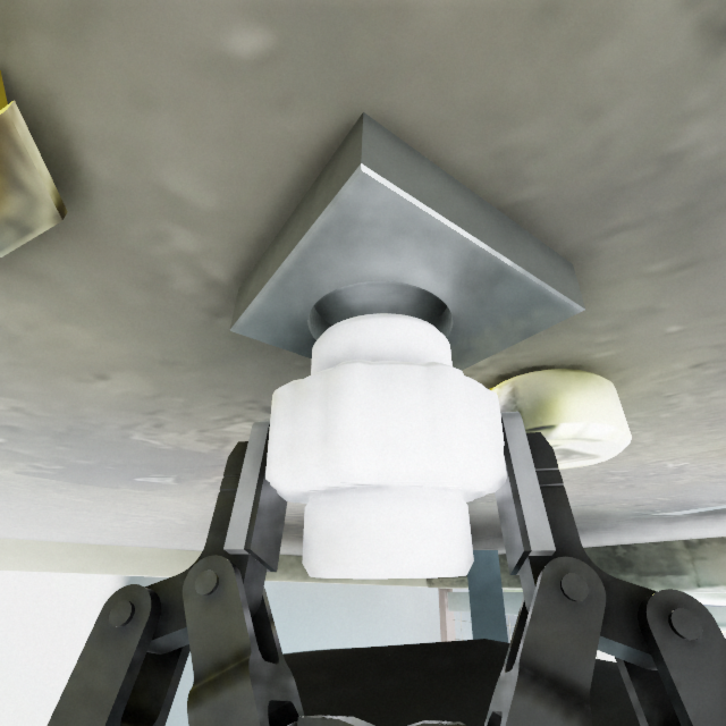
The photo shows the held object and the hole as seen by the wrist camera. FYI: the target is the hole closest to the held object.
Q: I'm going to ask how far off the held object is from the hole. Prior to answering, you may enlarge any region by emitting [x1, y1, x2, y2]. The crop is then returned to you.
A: [160, 110, 580, 530]
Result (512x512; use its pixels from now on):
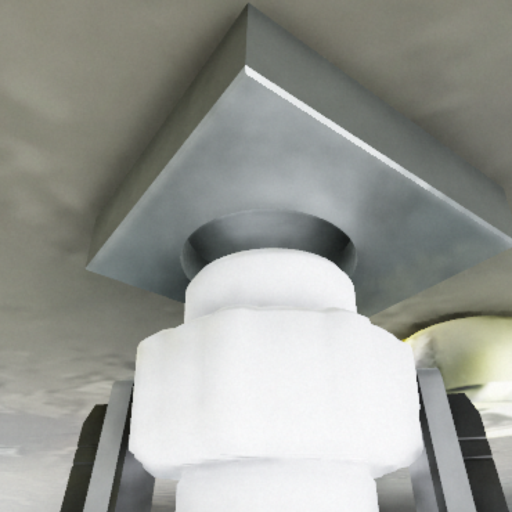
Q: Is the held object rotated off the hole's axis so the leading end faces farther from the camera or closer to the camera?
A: closer
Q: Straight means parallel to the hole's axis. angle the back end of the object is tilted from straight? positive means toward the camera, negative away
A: -4°
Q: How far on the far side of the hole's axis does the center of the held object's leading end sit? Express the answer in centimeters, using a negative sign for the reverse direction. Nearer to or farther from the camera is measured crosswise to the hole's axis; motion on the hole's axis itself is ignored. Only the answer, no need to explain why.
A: +0.43
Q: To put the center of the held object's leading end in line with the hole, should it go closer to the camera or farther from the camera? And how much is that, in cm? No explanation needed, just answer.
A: closer, 0.43 cm
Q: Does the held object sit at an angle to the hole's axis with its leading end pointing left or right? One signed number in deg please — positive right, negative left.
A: -2
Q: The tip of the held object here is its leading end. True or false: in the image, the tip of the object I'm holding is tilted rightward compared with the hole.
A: False
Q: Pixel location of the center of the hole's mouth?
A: (268, 265)
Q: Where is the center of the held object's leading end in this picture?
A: (269, 288)
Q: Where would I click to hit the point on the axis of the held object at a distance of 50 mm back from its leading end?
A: (275, 490)
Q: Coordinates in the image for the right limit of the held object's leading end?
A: (348, 286)
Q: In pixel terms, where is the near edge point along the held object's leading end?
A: (269, 245)
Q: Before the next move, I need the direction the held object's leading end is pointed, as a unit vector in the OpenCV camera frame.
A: [-0.01, -0.91, 0.42]
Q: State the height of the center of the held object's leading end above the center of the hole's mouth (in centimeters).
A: 0.41 cm
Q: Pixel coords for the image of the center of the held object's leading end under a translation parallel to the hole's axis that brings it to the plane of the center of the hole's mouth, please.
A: (269, 274)
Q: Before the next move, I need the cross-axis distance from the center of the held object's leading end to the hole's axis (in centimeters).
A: 0.43 cm
